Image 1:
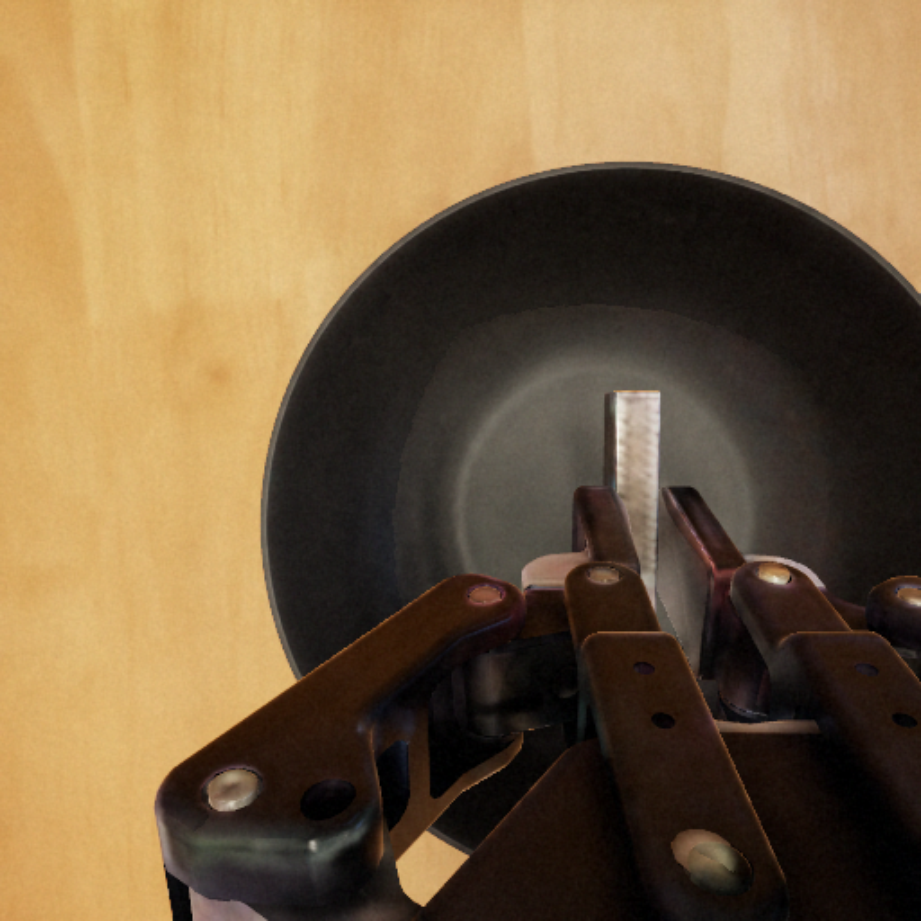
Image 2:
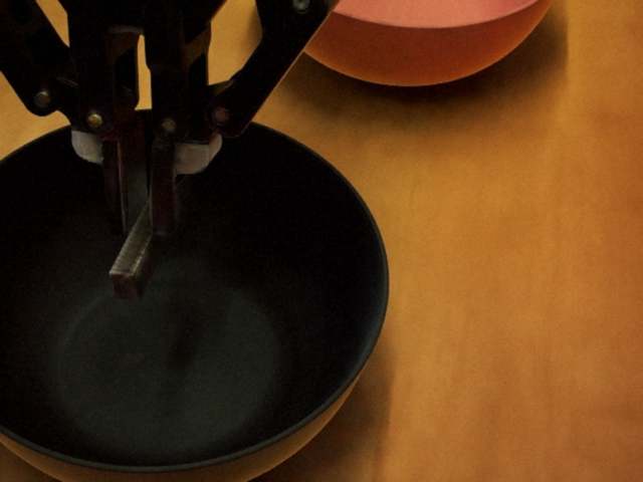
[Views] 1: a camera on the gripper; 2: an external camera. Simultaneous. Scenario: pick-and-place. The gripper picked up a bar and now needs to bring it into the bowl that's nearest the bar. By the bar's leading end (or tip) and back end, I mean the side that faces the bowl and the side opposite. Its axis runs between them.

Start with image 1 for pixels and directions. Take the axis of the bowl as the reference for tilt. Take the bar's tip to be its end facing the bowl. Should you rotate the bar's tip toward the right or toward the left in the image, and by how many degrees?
Toward the right, 7.3°
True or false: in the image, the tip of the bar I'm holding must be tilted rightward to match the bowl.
True
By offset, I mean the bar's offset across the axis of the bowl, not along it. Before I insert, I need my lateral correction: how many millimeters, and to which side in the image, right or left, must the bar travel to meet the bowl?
1.3 mm, left
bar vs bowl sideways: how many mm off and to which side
1.3 mm, right
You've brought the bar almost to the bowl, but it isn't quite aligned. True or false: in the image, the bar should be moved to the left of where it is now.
True
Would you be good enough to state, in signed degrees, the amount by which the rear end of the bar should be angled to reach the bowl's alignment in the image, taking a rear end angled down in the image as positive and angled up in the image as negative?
-4.9°
